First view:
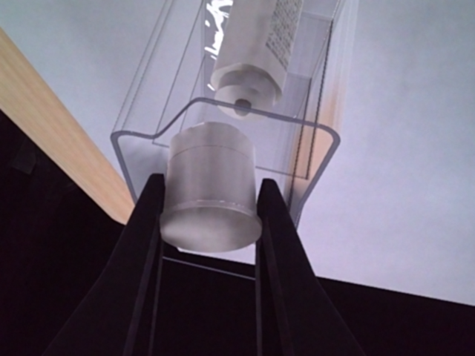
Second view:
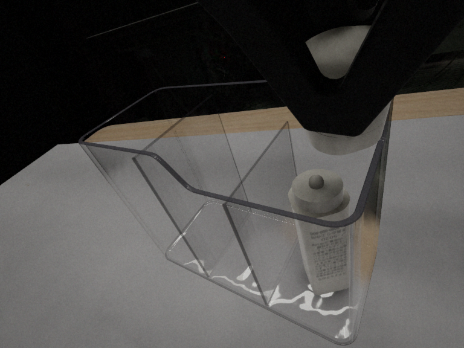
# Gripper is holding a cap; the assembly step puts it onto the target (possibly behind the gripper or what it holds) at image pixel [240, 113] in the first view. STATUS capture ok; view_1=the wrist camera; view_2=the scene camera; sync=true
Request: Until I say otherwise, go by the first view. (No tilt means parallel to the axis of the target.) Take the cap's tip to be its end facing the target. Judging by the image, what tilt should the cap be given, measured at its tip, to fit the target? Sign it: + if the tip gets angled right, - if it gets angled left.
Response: 11°
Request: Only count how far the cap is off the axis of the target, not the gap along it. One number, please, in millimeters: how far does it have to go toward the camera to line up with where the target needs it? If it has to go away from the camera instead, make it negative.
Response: -7.9 mm
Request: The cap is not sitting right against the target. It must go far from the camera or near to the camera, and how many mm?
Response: Far from the camera, by 7.9 mm.
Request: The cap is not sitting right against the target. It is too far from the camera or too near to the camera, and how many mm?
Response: Too near to the camera, by 7.9 mm.
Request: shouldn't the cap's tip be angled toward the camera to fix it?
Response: yes
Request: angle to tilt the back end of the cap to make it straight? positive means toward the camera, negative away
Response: -9°
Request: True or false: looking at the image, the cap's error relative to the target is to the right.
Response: False
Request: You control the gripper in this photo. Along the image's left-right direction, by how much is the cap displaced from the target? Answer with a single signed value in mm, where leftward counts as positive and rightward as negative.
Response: +5.5 mm
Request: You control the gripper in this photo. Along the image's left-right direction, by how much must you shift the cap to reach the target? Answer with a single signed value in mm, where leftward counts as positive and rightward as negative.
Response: -5.5 mm
